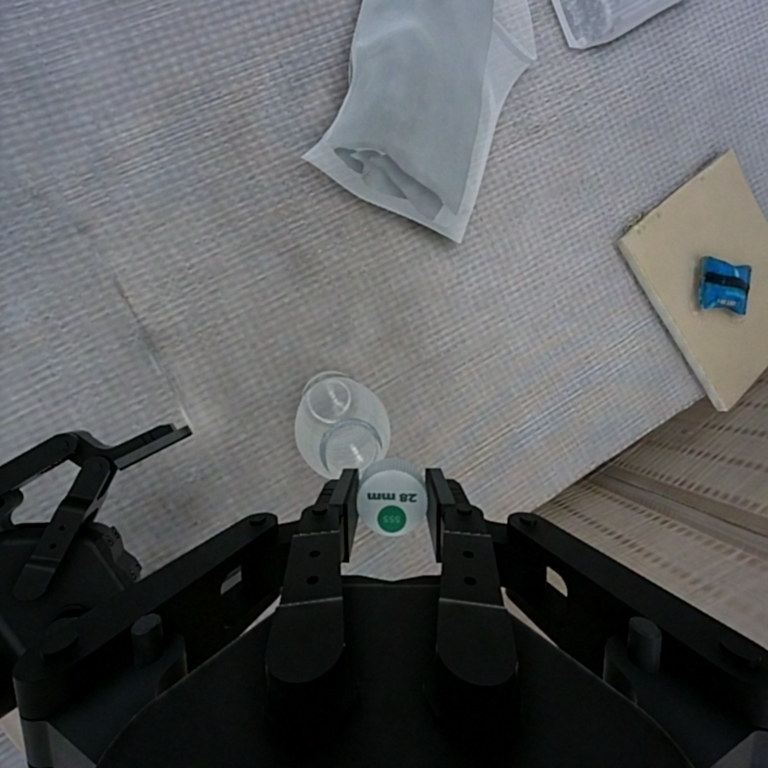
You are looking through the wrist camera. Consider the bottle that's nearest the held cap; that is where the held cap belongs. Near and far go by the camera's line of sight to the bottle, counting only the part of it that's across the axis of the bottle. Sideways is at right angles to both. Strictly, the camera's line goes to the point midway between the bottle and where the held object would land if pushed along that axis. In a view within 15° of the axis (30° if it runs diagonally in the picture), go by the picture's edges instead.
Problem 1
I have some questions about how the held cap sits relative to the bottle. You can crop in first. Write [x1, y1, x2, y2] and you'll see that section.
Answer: [290, 380, 470, 560]
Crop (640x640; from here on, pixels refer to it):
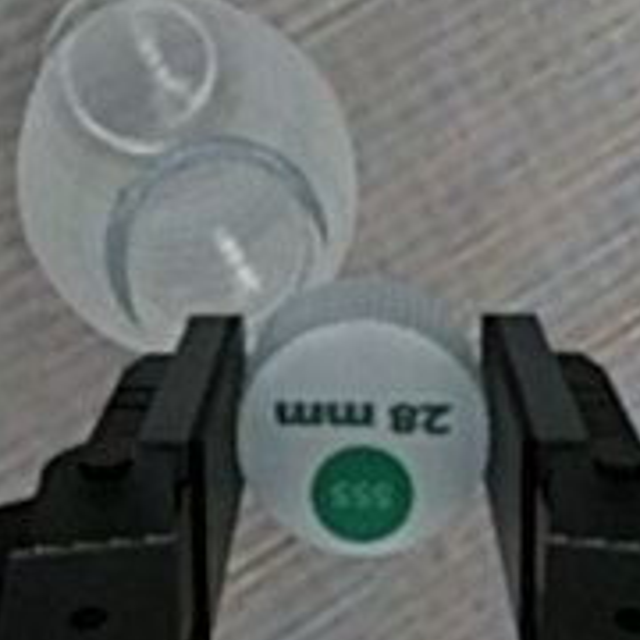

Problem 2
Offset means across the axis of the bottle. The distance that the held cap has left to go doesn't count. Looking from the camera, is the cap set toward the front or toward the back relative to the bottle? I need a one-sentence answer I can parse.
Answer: It is set toward the back.

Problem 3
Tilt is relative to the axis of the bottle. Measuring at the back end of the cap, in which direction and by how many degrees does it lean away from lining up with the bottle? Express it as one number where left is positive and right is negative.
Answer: +13°

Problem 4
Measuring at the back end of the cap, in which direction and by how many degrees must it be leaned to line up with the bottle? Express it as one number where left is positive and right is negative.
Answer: -13°

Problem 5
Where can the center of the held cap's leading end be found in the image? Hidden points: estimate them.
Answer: x=362, y=391

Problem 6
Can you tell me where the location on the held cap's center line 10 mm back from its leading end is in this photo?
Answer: x=362, y=426

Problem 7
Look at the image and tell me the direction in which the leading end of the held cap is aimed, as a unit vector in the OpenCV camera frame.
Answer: [0.02, -0.11, 0.99]

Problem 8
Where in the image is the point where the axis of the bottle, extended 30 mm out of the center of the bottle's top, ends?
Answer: x=266, y=353

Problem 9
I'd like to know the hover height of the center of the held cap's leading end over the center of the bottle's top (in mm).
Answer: 5.7

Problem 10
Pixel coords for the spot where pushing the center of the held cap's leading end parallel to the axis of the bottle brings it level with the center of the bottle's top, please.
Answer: x=352, y=376

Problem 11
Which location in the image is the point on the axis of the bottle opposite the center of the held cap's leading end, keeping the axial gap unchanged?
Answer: x=237, y=290

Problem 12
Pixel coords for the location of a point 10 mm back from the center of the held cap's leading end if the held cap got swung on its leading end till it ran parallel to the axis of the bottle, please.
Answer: x=381, y=420
